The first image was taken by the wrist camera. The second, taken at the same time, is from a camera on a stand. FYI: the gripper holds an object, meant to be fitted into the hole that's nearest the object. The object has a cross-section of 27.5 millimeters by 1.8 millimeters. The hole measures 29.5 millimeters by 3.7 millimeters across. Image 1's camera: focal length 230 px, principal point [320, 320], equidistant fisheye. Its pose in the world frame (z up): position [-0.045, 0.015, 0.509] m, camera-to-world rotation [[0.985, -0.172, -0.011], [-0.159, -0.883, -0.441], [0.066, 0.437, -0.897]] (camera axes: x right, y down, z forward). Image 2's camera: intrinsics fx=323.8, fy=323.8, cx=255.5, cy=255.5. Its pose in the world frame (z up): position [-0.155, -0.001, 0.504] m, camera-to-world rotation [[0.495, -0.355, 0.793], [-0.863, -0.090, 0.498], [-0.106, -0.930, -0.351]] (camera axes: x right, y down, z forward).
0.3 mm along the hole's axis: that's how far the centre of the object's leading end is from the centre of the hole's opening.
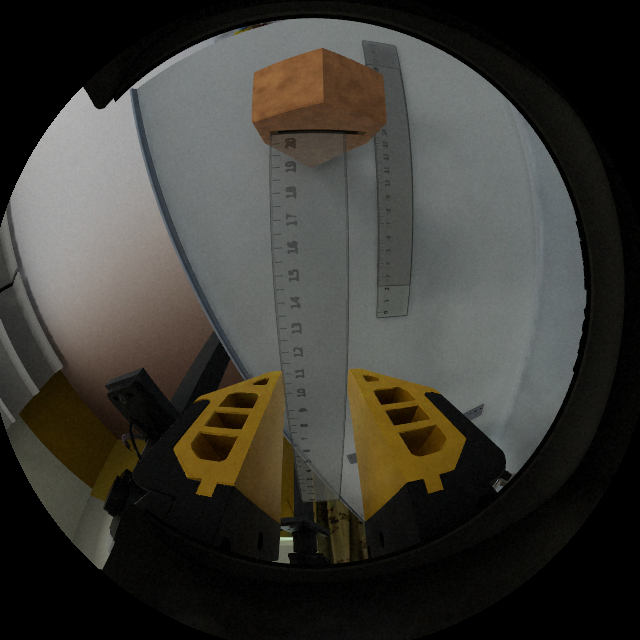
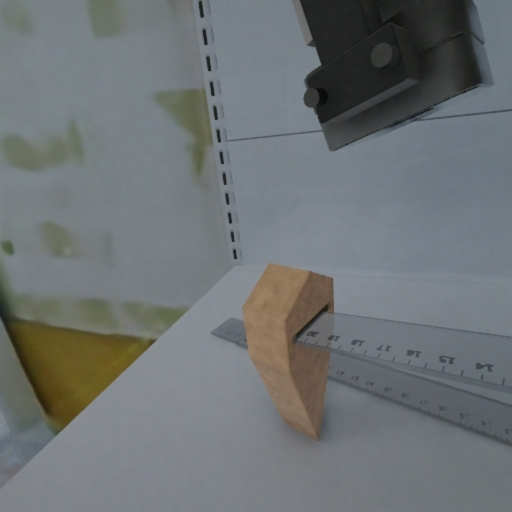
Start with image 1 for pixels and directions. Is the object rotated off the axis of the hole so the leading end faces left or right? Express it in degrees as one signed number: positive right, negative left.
0

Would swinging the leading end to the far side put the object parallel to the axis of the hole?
No

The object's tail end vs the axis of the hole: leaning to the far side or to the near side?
Near side
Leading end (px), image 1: [307, 132]
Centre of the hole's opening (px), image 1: [318, 131]
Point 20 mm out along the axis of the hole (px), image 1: [318, 179]
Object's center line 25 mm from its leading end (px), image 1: [308, 192]
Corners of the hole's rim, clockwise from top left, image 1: [277, 131], [358, 131], [356, 134], [278, 134]
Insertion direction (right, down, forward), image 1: [-0.01, -0.90, -0.44]
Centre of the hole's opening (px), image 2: [313, 321]
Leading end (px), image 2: [309, 326]
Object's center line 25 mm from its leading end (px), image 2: [363, 336]
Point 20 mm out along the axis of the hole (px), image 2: [355, 333]
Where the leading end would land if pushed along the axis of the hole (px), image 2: [308, 326]
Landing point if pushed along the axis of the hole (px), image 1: [307, 131]

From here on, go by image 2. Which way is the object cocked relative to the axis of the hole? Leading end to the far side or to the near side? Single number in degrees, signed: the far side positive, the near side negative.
5

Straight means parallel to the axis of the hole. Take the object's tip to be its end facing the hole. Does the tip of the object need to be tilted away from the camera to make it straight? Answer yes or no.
no

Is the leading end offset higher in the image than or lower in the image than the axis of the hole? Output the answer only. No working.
Lower

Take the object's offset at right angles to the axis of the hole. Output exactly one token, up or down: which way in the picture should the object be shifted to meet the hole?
up

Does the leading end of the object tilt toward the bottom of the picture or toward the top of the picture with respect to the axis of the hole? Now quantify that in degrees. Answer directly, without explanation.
Down, 6°

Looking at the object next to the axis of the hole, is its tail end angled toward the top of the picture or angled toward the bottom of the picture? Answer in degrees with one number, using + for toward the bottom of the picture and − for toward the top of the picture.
-6
